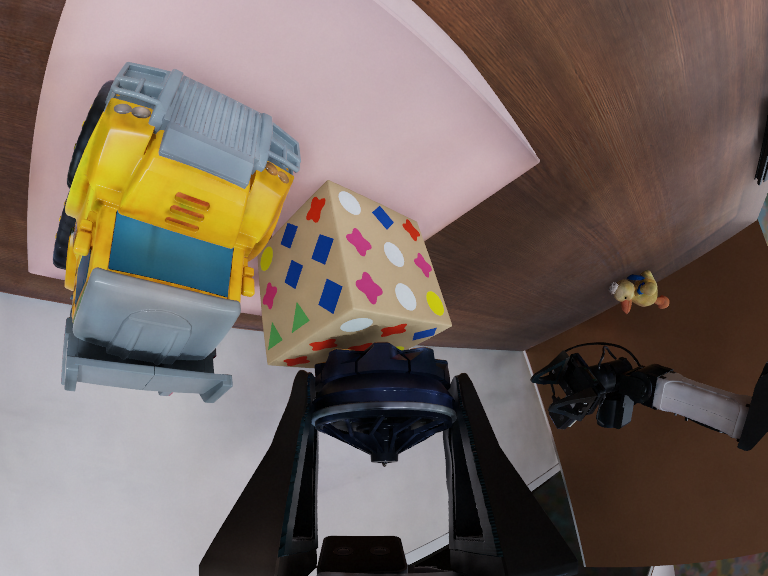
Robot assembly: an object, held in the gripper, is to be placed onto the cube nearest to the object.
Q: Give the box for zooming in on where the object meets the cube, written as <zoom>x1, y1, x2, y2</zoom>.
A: <zoom>120, 130, 540, 550</zoom>
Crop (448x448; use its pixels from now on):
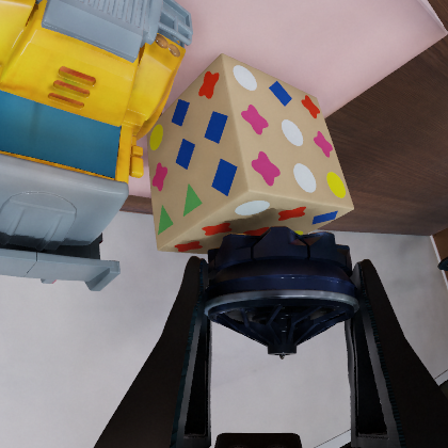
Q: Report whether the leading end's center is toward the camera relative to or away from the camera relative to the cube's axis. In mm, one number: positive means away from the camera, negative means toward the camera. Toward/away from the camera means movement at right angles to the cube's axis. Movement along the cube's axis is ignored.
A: -7.1
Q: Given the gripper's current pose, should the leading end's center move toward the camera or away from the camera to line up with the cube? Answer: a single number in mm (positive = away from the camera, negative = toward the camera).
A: 7.1
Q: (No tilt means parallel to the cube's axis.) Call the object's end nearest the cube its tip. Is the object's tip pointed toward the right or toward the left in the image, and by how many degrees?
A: Toward the right, 11°
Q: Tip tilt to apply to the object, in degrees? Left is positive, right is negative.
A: +11°
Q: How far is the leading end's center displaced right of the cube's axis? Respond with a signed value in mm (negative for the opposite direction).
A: 6.3
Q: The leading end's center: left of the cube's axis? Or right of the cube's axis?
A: right
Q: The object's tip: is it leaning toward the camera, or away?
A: away
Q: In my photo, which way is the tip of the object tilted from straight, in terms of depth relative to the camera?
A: Away from the camera
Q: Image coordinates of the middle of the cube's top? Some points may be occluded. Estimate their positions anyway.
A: (257, 233)
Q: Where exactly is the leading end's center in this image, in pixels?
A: (278, 250)
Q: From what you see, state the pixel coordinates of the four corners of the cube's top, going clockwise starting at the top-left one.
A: (156, 253), (249, 192), (356, 211), (261, 258)
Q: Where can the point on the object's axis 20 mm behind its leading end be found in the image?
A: (279, 305)
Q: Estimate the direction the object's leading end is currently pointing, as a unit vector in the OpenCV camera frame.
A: [-0.02, -0.85, 0.52]
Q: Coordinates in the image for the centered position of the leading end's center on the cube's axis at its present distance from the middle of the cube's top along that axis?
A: (262, 258)
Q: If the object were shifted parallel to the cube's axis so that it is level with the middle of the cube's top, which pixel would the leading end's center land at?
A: (272, 224)
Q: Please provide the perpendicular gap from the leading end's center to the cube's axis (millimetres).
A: 9.5
